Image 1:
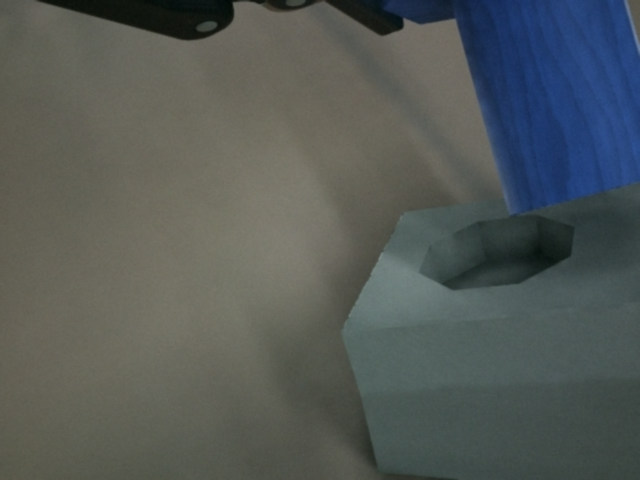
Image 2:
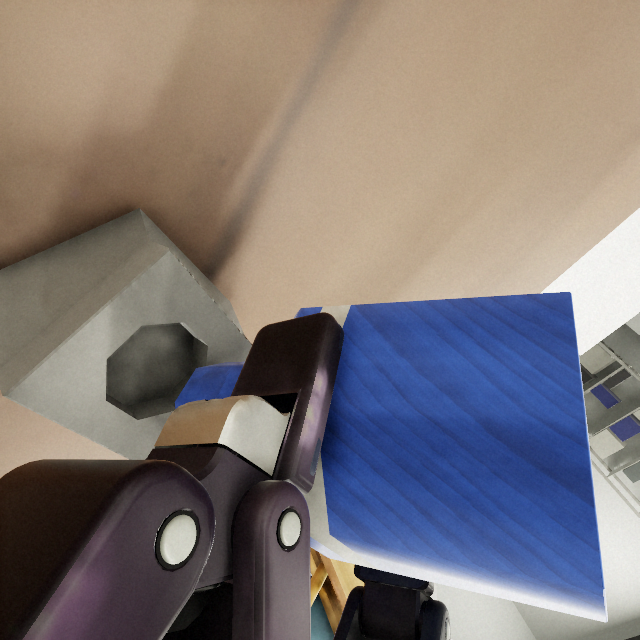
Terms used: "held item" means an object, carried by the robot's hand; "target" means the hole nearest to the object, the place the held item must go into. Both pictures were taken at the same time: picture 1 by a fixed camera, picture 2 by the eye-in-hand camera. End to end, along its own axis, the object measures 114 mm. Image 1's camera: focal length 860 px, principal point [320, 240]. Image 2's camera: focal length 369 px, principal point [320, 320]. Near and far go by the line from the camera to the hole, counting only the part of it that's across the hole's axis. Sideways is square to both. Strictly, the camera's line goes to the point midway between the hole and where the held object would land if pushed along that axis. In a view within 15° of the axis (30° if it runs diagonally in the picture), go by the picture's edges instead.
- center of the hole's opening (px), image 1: [496, 250]
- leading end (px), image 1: [591, 194]
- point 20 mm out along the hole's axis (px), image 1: [478, 171]
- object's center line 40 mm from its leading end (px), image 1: [543, 19]
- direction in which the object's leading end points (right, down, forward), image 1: [0.26, 0.97, -0.03]
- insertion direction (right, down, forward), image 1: [0.28, 0.89, 0.37]
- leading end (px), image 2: [216, 409]
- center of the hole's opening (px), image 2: [161, 370]
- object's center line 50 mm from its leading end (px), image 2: [326, 417]
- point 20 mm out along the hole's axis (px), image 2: [187, 395]
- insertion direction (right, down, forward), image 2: [-0.70, -0.29, 0.65]
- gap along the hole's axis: 9.9 mm
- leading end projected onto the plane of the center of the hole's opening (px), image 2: [203, 398]
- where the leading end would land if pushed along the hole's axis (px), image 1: [599, 234]

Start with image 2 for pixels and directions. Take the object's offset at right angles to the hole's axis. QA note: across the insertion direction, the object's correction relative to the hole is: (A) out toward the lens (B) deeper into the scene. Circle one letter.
A

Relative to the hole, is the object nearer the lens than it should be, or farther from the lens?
Farther

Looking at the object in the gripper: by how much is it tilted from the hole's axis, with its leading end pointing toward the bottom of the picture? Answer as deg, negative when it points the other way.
22

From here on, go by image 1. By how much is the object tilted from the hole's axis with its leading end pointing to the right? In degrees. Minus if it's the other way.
4

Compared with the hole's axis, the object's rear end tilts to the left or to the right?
left
